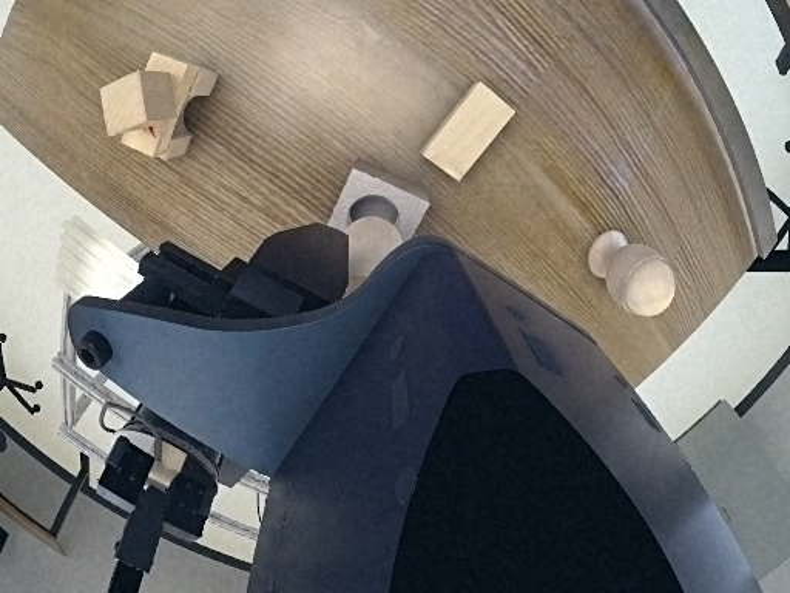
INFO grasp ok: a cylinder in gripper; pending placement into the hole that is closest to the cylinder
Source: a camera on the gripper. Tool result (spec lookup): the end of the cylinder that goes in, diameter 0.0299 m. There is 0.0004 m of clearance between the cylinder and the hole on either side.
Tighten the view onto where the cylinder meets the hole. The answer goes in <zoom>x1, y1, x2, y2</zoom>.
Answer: <zoom>310, 180, 470, 340</zoom>
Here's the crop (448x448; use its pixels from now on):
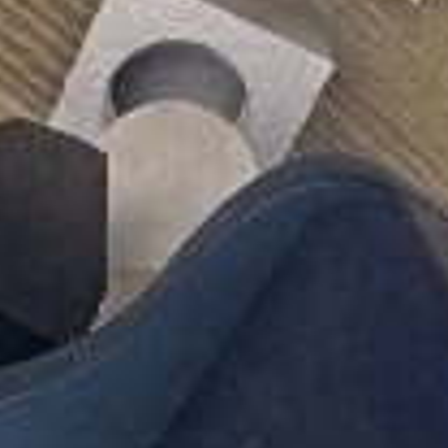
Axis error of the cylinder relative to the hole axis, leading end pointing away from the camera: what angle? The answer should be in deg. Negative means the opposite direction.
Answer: +9
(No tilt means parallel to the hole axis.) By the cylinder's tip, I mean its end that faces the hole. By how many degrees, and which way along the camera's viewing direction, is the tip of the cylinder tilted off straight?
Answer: 9° away from the camera
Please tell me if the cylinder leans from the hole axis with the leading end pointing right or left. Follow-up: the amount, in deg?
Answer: 1° left
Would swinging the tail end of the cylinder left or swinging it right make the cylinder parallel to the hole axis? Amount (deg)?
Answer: 1° left
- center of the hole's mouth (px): (176, 113)
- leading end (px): (170, 186)
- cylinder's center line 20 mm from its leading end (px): (171, 216)
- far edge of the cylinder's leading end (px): (165, 268)
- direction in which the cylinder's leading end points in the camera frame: [-0.07, -0.36, 0.93]
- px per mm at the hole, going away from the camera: 4.7
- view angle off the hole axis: 18°
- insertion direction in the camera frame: [-0.04, -0.50, 0.87]
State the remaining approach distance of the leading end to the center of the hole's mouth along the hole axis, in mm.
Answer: Hard to tell at this size: probably 31 to 52 mm. A closer look would help.
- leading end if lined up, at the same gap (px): (172, 172)
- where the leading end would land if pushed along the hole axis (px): (175, 125)
